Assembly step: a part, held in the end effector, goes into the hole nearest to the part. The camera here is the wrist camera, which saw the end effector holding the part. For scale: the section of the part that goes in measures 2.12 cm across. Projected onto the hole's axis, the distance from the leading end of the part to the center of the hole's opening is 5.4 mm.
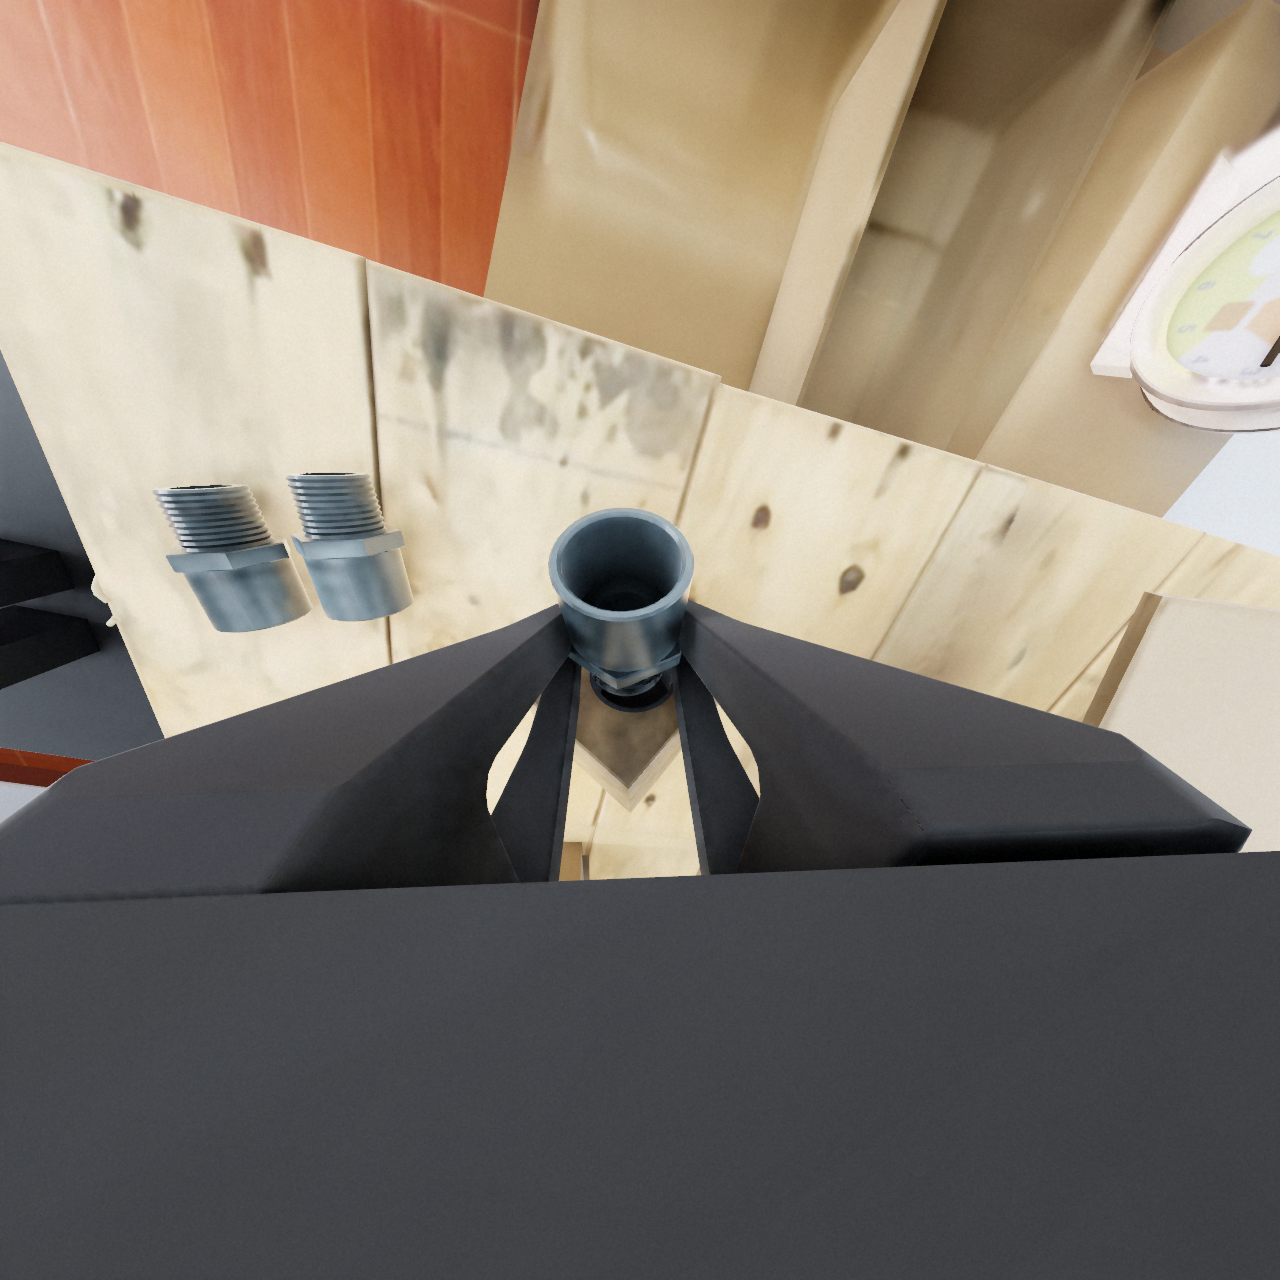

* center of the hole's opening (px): (633, 672)
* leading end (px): (627, 661)
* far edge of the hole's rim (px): (632, 641)
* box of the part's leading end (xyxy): [589, 629, 664, 697]
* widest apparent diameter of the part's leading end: 75 px
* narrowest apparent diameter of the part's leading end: 68 px
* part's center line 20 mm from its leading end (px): (625, 623)
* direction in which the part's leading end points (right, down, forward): [-0.01, 0.48, 0.88]
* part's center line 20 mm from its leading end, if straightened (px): (624, 611)
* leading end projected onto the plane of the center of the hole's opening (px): (627, 672)
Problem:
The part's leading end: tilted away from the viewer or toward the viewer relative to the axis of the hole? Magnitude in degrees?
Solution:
9.9 degrees away
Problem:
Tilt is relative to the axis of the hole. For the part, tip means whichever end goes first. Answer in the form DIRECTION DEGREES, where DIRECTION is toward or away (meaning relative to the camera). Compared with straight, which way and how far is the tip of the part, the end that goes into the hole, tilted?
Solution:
away 9.9
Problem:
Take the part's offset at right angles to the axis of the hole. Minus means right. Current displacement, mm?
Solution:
1.8 mm
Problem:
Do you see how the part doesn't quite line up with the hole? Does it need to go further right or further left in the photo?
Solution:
It needs to go further right.
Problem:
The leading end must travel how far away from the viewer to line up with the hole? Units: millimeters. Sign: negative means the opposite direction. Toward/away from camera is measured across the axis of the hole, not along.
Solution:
-0.1
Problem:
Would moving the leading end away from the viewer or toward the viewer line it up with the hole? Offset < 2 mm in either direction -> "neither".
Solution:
neither
